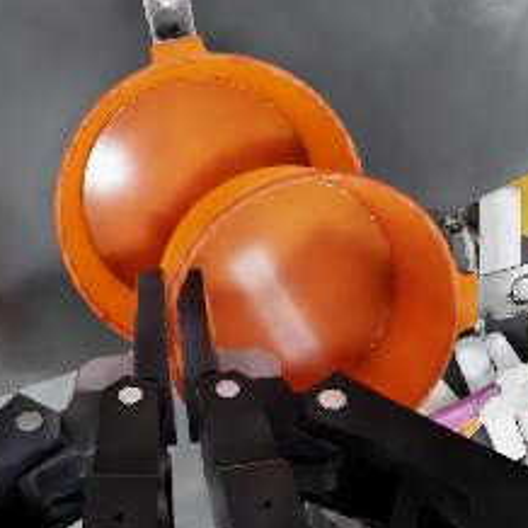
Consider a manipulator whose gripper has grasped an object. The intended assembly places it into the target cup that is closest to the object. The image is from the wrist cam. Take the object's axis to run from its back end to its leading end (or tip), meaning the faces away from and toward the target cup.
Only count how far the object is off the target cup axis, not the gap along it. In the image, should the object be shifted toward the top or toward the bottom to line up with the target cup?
Toward the top
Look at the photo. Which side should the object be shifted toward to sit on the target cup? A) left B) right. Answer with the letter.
A
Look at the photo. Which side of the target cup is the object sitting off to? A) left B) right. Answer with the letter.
B
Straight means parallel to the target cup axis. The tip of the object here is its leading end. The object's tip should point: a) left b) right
b
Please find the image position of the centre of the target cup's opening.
(215, 212)
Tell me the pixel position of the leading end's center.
(283, 290)
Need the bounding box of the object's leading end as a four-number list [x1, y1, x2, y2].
[157, 166, 398, 404]
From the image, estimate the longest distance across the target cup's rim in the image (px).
299 px
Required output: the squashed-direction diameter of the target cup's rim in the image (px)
292 px
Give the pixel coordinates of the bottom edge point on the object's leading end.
(282, 404)
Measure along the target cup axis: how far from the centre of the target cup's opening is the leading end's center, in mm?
Unclear from nearly end-on: about 0 to 11 mm. A side view would help.
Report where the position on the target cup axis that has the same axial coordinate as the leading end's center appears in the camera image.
(217, 214)
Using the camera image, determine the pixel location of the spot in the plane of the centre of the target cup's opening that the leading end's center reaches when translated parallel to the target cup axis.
(279, 286)
